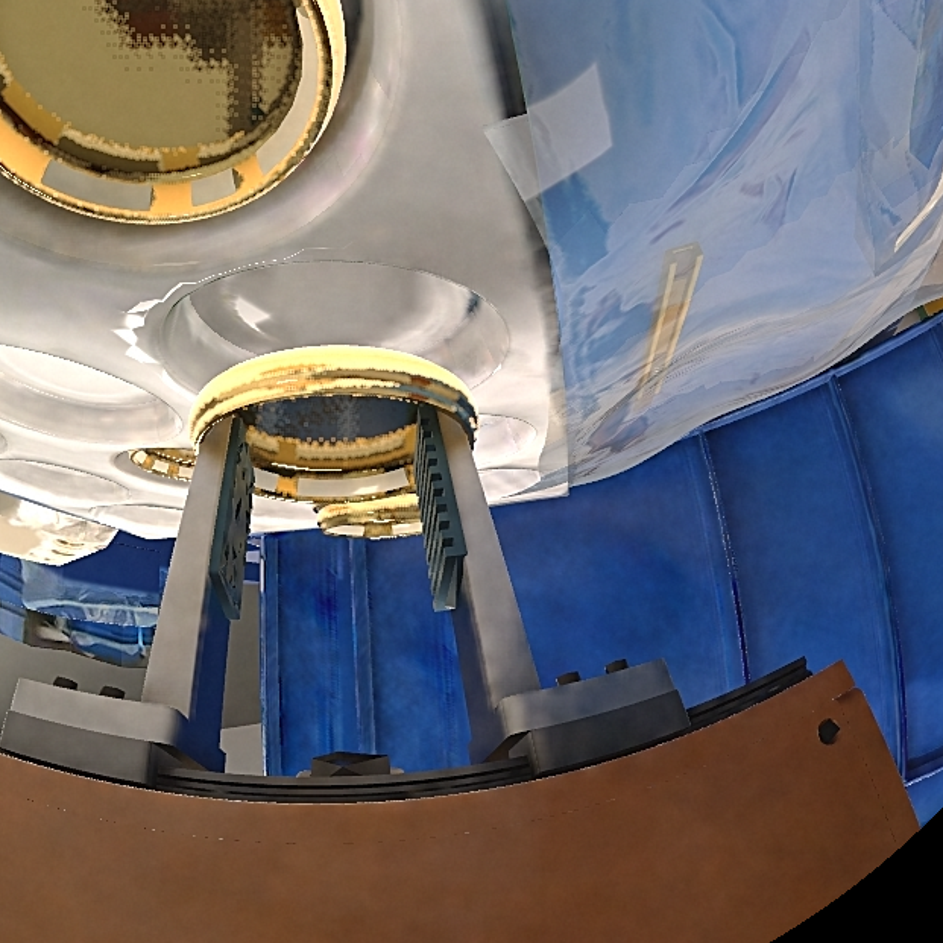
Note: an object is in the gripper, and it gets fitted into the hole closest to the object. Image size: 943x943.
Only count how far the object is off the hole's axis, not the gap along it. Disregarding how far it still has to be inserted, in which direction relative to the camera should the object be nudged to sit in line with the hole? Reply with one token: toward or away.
toward

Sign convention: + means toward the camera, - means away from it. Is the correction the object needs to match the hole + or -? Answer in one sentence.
The correction is +.

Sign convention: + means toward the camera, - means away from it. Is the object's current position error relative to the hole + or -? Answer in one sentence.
The error is -.

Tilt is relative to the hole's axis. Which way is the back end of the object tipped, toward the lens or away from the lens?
Toward the lens

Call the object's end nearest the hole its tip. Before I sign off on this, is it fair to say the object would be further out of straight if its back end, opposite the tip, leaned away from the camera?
No

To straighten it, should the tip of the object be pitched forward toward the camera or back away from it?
The tip should be pitched forward toward the camera.

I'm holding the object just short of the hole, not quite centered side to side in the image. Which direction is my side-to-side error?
Leftward.

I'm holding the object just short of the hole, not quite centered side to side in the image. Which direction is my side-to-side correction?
Rightward.

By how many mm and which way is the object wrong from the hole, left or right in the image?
0.6 mm left
